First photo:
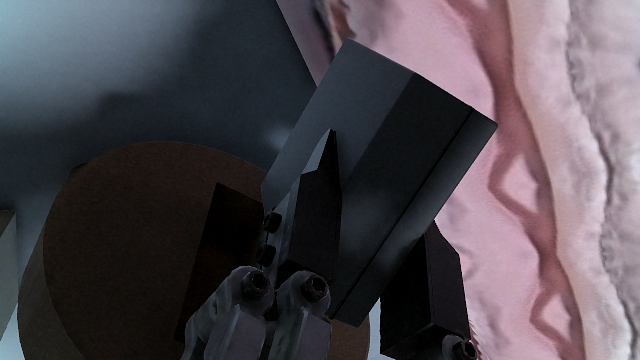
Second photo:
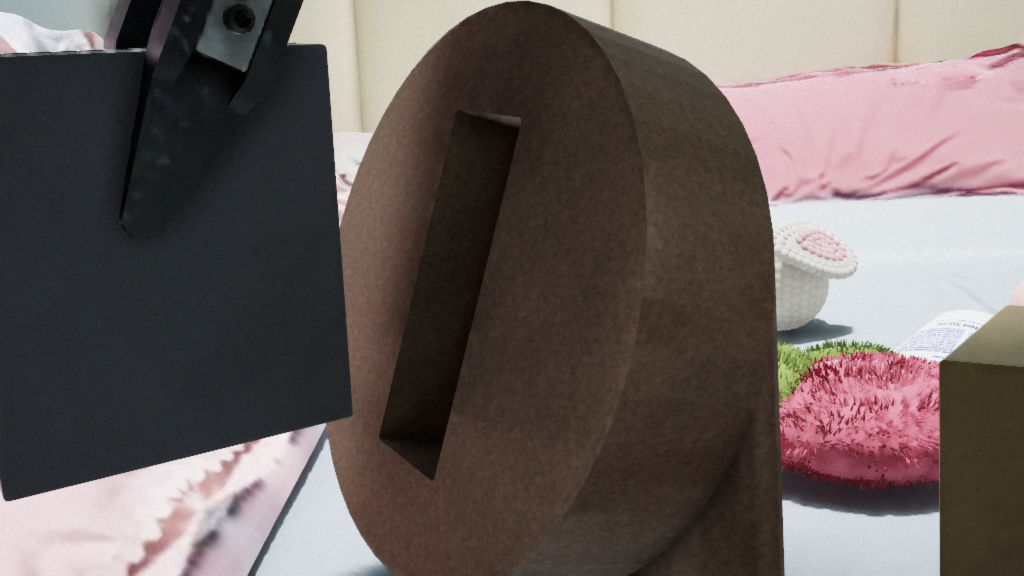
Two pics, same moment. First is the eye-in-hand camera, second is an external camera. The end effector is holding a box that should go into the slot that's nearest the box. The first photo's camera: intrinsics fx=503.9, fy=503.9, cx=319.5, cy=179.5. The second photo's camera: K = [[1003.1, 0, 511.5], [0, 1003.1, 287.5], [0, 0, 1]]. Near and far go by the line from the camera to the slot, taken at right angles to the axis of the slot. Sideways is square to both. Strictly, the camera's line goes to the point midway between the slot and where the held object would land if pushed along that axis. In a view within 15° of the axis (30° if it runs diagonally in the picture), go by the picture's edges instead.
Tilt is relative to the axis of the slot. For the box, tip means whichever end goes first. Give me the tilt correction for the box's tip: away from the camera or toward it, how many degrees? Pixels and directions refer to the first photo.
Away from the camera, 17°
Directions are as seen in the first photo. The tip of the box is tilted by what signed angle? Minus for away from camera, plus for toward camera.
+17°
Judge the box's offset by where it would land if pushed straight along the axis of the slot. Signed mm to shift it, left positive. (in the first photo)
15.3 mm
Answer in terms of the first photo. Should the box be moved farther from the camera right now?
Yes
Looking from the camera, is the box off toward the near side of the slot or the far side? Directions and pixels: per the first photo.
Near side
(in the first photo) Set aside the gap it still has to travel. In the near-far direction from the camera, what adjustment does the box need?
Move it farther from the camera.
